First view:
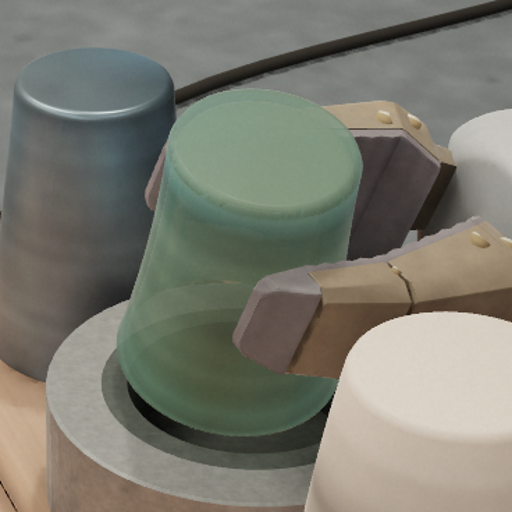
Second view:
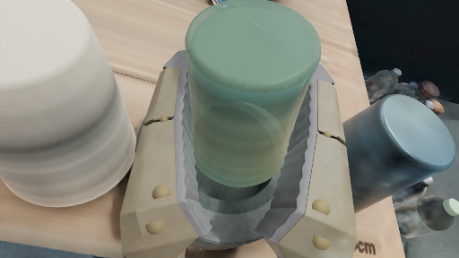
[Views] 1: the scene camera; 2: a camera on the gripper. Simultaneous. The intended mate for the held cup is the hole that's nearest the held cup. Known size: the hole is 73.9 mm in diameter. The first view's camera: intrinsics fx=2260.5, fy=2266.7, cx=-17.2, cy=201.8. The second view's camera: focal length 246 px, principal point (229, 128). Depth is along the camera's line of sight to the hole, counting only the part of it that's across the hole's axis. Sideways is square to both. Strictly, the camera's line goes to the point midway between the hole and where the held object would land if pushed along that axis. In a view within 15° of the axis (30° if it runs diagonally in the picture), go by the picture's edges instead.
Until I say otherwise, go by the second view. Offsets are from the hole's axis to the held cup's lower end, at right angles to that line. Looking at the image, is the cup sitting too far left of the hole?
No
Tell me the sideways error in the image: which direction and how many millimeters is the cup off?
Right, 2.3 mm
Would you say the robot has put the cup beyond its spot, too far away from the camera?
Yes
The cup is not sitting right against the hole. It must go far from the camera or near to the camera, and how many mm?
Near to the camera, by 5.8 mm.
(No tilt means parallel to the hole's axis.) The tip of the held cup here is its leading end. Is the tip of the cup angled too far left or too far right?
Too far right
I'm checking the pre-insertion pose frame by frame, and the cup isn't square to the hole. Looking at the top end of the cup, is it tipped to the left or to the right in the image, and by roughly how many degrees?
To the left, about 13°
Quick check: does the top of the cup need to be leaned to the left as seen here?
No.
